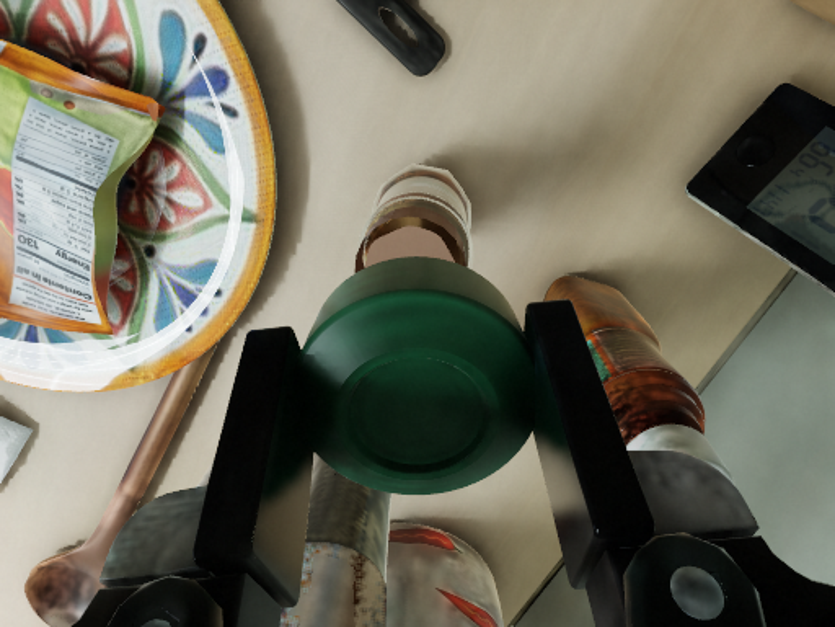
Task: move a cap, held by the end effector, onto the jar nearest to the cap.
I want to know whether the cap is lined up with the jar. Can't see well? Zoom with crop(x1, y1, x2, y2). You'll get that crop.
crop(180, 130, 580, 530)
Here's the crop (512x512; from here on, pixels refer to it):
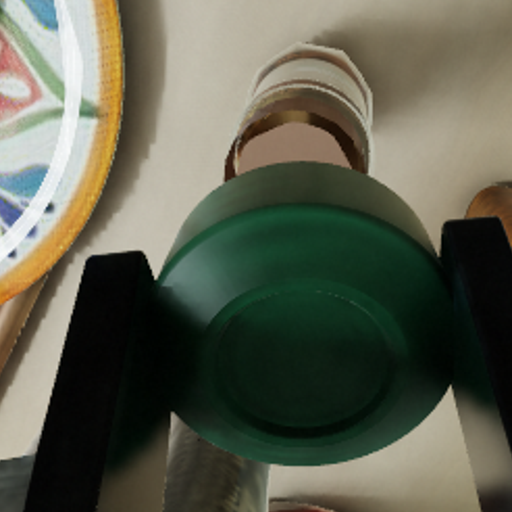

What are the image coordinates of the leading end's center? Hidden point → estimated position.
(302, 286)

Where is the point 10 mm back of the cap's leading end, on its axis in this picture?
(302, 325)

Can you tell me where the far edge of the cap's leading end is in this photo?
(283, 390)

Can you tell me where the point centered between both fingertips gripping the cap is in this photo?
(297, 275)

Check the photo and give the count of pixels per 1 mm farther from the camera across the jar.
3.9

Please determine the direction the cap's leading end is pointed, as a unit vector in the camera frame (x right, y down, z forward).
[0.00, -0.46, 0.89]

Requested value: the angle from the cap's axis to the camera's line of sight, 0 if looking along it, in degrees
32

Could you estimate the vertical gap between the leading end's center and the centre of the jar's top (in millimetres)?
66

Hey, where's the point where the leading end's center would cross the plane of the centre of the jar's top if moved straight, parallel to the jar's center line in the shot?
(316, 163)

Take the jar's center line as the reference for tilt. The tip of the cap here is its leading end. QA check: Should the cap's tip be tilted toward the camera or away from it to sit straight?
The tip should be tilted 4° away from the camera.

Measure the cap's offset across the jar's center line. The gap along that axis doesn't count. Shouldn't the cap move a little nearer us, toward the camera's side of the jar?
No

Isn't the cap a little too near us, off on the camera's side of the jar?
Yes

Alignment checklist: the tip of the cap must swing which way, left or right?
right

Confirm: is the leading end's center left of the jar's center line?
No

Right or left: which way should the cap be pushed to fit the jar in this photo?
It should be pushed to the left.
